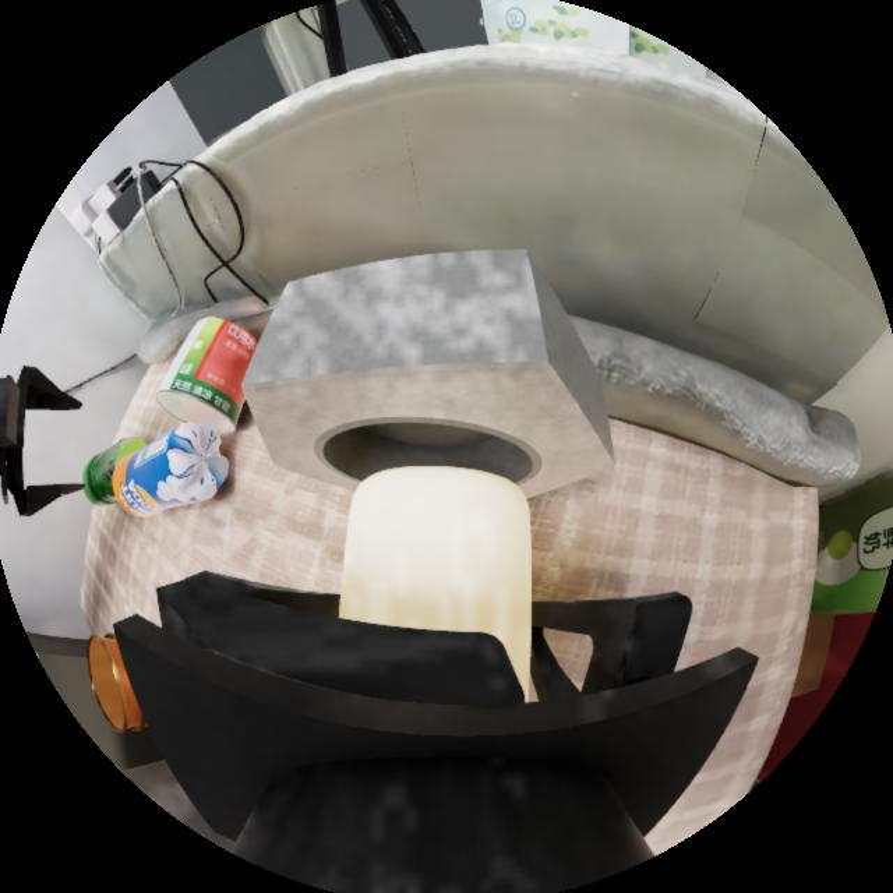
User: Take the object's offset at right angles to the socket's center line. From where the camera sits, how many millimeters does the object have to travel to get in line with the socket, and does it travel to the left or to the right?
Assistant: 6.2 mm, to the left
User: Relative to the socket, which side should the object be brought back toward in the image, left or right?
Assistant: Left
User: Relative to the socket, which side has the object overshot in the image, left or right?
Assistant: Right
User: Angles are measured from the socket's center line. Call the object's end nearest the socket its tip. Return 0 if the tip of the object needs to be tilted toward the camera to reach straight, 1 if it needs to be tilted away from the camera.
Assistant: 0
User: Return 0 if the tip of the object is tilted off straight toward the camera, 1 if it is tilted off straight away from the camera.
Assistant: 1
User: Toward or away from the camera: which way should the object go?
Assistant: Toward the camera
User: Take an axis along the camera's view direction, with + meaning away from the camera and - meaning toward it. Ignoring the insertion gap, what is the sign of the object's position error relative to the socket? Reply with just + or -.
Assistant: +
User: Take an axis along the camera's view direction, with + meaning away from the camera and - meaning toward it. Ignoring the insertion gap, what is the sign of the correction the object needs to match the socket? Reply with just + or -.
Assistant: -
